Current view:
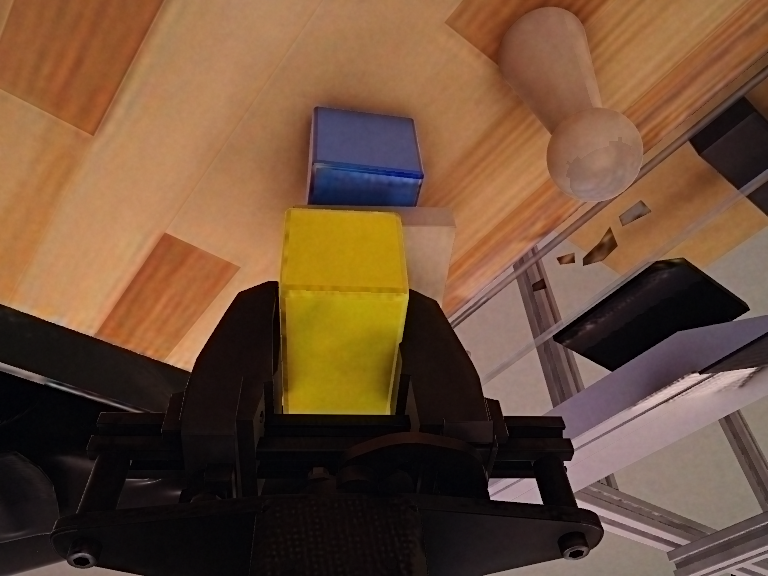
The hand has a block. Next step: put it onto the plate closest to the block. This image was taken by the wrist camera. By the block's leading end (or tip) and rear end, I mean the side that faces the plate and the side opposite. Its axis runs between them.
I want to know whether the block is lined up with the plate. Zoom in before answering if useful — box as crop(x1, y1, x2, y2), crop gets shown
crop(120, 100, 530, 510)
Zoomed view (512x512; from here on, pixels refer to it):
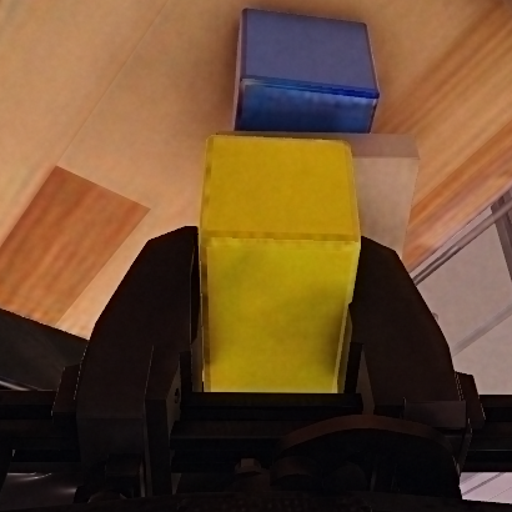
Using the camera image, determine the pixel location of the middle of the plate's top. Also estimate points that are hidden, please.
(313, 233)
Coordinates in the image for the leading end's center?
(273, 243)
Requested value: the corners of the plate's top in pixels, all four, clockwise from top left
(212, 154), (423, 158), (395, 298), (219, 298)
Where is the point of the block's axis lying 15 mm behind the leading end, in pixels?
(273, 295)
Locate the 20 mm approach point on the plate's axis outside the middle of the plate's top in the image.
(317, 302)
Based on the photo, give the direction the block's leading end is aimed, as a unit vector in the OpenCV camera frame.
[-0.05, -0.70, 0.71]
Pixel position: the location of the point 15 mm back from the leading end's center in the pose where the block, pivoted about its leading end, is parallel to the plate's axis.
(274, 295)
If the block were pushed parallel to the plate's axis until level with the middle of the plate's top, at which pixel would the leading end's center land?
(273, 228)
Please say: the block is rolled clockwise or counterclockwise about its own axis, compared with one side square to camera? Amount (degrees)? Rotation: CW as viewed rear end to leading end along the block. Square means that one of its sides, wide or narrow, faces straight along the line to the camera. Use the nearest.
2° clockwise
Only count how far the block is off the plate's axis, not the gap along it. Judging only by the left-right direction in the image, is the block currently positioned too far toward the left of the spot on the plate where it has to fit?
Yes
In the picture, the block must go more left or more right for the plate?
More right
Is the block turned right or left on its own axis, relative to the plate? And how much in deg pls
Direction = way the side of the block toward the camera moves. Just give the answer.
1° right
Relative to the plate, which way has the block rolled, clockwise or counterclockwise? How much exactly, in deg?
1° clockwise
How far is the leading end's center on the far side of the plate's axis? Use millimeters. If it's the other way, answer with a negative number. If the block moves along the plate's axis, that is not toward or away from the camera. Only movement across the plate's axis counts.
-2.1
